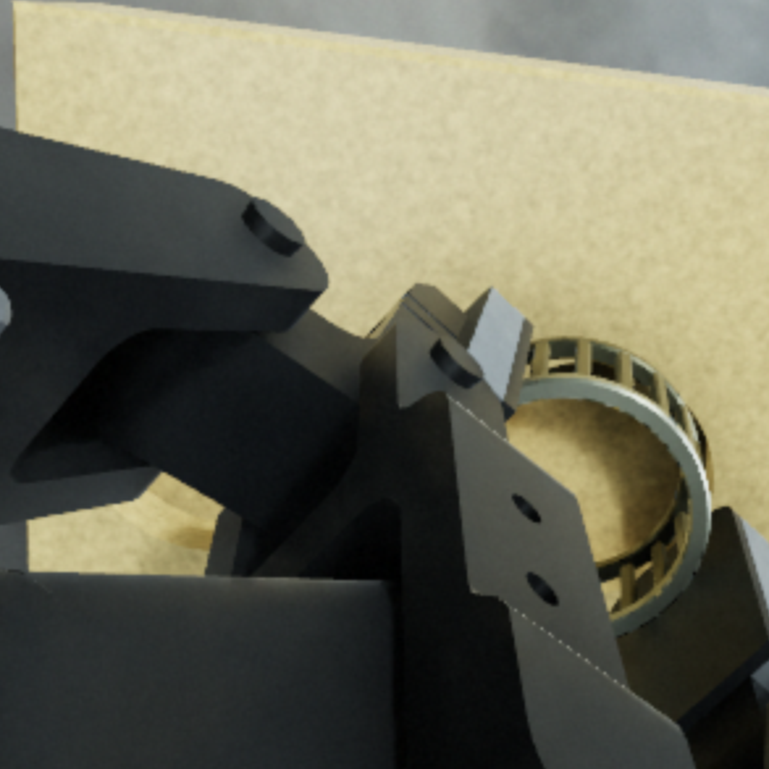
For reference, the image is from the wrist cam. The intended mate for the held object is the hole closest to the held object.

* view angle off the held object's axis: 21 degrees
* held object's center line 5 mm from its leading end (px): x=567, y=476
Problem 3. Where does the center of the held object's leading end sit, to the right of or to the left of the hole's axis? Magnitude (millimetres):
3 mm left
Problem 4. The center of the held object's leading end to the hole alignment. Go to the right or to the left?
right
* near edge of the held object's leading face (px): x=568, y=335
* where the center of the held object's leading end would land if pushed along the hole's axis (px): x=569, y=423
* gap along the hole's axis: 16 mm
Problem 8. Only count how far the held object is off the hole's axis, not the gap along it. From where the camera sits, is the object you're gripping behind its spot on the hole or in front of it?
In front
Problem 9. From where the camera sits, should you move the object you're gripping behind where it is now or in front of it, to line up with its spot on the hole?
Behind
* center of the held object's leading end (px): x=568, y=462
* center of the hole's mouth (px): x=589, y=481
